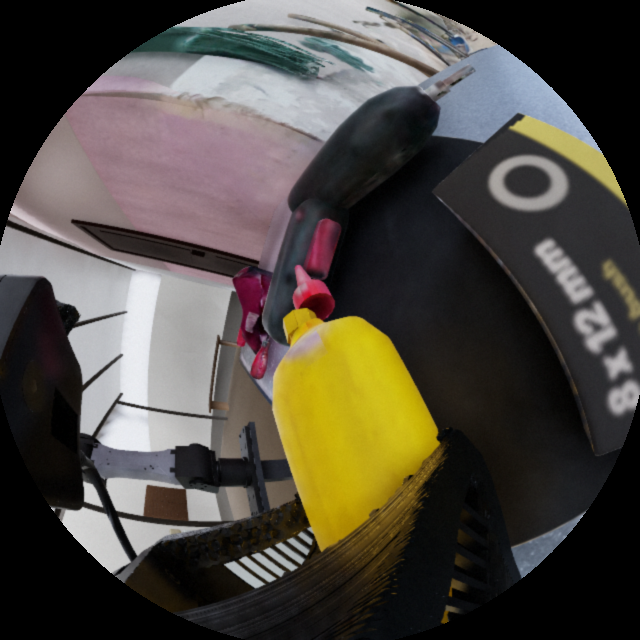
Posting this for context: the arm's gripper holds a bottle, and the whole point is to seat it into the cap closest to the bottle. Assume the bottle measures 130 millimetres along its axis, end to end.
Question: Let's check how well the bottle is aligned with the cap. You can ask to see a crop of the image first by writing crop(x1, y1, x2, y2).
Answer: crop(200, 250, 380, 430)
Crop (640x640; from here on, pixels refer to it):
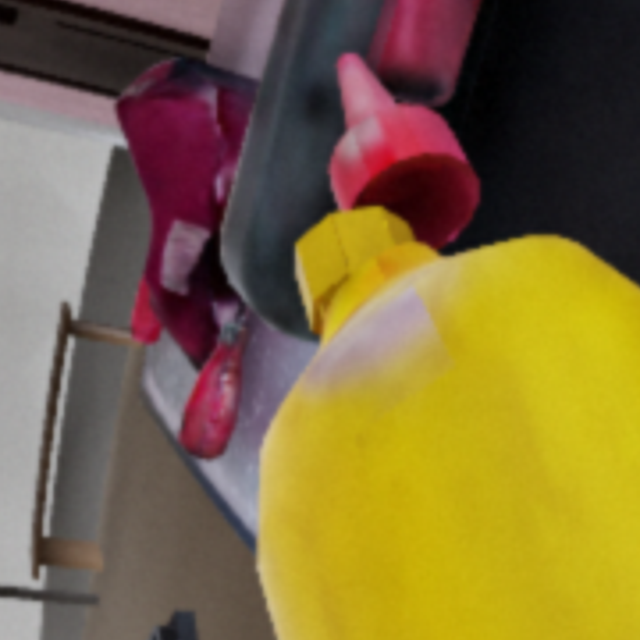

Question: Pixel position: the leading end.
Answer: [351, 248]

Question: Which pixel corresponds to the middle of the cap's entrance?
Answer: [414, 209]

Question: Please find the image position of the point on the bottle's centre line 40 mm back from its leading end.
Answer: [459, 549]

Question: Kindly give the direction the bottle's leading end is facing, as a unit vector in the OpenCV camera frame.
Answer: [-0.32, -0.75, 0.58]

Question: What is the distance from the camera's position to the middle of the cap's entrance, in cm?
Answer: 10.9 cm

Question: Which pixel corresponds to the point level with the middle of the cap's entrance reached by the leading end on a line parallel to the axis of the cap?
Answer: [337, 208]

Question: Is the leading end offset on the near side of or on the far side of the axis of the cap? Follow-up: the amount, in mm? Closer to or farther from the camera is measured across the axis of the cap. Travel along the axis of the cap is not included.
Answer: Near side, 5.8 mm

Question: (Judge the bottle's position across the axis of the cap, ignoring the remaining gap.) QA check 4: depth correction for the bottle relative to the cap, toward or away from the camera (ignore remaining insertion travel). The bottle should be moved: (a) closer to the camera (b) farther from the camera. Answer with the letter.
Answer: b

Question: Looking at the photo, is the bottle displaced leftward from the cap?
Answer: Yes

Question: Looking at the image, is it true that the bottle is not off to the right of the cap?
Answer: Yes

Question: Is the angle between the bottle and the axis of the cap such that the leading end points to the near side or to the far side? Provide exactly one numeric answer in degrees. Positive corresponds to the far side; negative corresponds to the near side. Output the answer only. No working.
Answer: -4
